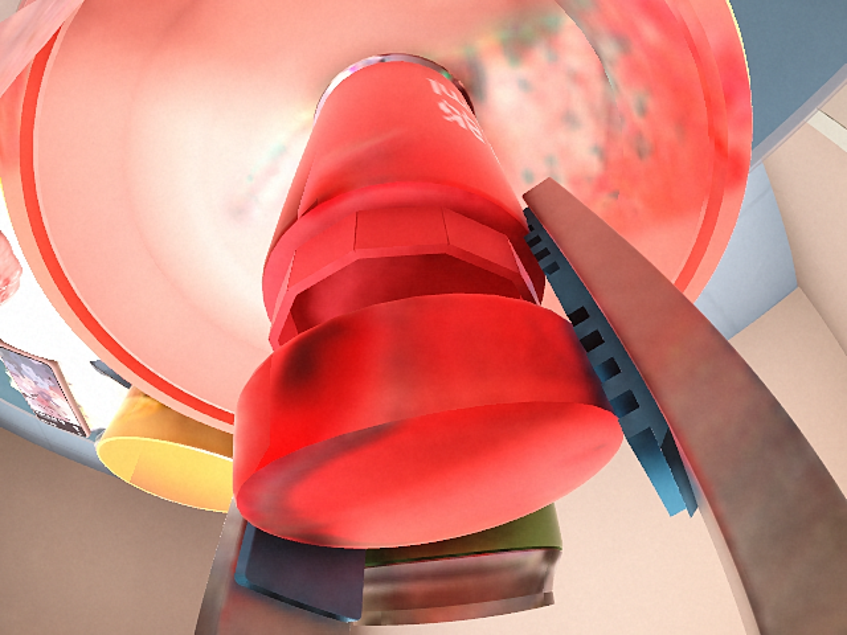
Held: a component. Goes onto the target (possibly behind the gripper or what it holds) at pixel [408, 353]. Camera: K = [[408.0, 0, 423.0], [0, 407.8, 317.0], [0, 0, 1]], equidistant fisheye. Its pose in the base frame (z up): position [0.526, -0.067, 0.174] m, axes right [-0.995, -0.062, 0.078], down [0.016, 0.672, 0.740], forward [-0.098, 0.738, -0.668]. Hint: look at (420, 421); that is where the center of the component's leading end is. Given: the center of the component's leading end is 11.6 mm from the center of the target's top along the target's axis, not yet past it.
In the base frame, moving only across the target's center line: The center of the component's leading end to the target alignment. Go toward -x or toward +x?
+x
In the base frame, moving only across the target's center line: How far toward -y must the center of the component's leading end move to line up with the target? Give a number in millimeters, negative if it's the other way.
0
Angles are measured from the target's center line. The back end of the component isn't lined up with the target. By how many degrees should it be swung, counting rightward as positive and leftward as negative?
-5.6°
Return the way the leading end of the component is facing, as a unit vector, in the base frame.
[0.10, 0.02, -1.00]
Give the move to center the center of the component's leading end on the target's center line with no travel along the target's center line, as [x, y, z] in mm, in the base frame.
[0.9, 0.3, 0.0]
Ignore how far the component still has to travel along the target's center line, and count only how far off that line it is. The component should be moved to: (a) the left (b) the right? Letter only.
a
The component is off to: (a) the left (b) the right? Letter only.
b
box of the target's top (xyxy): [270, 243, 541, 418]
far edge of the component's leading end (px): (424, 480)
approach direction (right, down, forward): [-0.08, -0.74, 0.67]
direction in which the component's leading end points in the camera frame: [-0.18, -0.72, 0.67]
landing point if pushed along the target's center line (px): (415, 352)
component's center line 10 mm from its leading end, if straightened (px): (427, 493)
